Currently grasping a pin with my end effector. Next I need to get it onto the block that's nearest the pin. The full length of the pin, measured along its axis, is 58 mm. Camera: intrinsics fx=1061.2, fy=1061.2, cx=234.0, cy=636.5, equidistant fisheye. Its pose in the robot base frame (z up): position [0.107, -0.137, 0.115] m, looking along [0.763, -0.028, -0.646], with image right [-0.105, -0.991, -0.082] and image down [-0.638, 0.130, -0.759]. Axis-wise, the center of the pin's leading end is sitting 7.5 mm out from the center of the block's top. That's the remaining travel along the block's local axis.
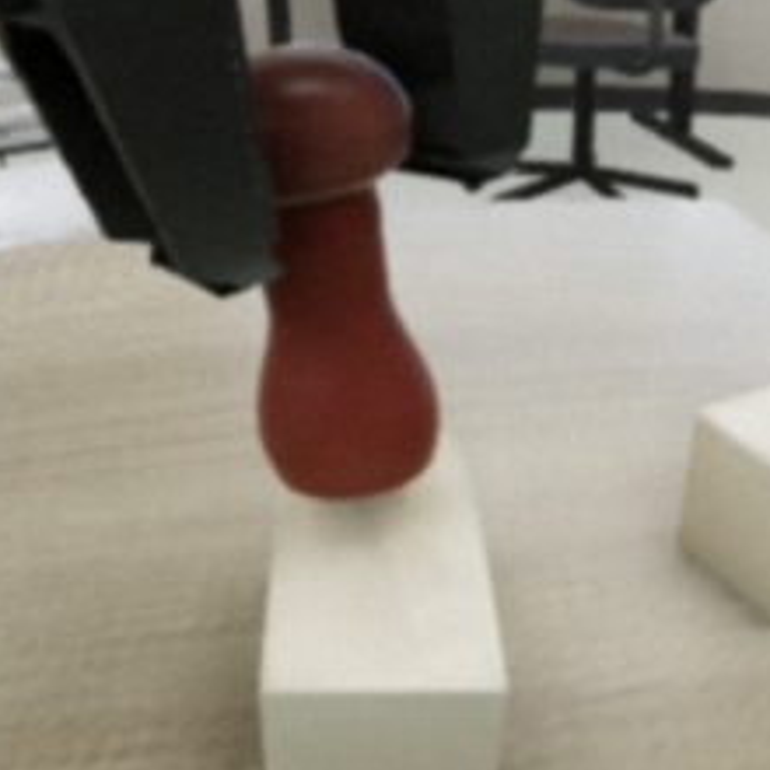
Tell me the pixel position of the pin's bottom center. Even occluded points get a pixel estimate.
(355, 458)
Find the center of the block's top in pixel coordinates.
(378, 539)
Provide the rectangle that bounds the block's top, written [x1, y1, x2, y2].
[256, 430, 510, 691]
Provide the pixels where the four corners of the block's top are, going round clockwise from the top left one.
(281, 433), (464, 430), (510, 689), (256, 691)
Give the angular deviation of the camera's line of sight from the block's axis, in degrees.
55
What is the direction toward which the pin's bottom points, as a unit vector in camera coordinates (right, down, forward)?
[0.20, 0.77, 0.61]
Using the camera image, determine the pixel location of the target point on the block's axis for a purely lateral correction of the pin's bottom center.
(378, 493)
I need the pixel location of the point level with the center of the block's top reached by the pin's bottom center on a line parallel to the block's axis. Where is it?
(356, 503)
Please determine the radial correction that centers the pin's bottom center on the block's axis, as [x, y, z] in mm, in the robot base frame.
[-9.6, -1.2, 0.0]
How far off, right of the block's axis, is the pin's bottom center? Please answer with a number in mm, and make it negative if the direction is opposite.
-3.1
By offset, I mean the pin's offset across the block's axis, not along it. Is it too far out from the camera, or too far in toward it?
Too far out from the camera, 9.2 mm.
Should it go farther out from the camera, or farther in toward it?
Farther in toward the camera, 9.2 mm.
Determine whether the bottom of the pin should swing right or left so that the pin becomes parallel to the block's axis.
left
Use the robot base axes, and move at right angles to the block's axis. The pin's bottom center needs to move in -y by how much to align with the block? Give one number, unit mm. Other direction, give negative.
1.2
